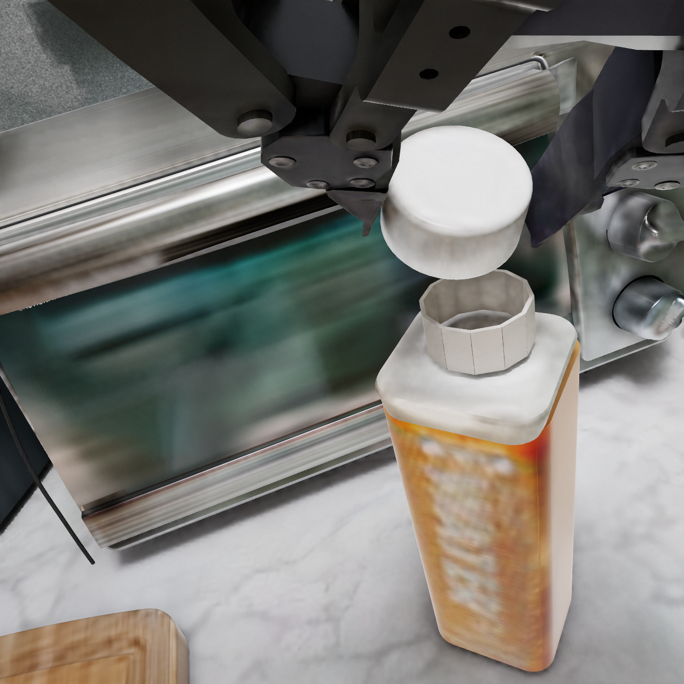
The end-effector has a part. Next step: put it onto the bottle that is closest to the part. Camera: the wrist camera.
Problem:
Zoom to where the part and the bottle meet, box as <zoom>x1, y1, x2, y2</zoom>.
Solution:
<zoom>300, 140, 560, 400</zoom>
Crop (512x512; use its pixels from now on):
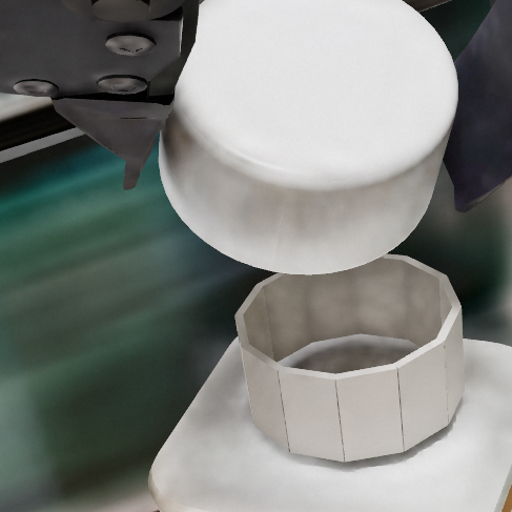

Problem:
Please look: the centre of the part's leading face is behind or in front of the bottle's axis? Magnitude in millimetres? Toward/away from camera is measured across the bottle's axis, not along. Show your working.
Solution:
Lower end at (294, 168), bottle at (345, 311)
Gap along the axis ≈ 27.4 mm
Pushed straight on, it lands at (312, 313)
Its miss has a component of 1.8 px away from the viewer
Scale that way ≈ 3.39 px/mm
Offset = 1.8 / 3.39 = 0.5 mm
=> Behind, 0.5 mm

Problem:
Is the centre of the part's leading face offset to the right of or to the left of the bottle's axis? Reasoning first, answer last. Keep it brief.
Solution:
Lower end at (294, 168), bottle at (345, 311)
Gap along the axis ≈ 27.4 mm
Pushed straight on, it lands at (312, 313)
Its miss has a component of 33.0 px to the left
Scale that way ≈ 6.11 px/mm
Offset = 33.0 / 6.11 = 5.4 mm
=> Left

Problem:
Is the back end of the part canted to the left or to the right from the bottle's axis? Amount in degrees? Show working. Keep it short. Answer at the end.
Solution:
Lower end at (294, 168)
20 mm back along its center line: (314, 73)
If it were straight, that would be at (278, 46)
The difference has a component of 32.7 px to the right
At about 7.13 px/mm, that's 32.7 / 7.13 = 4.6 mm
Its back end leans asin(4.6 / 20) = 13° that way, so its lower end points to the left
=> Right, 13 degrees

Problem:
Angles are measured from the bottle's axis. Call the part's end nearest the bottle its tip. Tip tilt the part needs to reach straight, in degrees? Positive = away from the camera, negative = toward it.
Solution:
-22°
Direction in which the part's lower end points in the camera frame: [0.00, 0.51, 0.86]
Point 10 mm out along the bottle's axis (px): (339, 260)
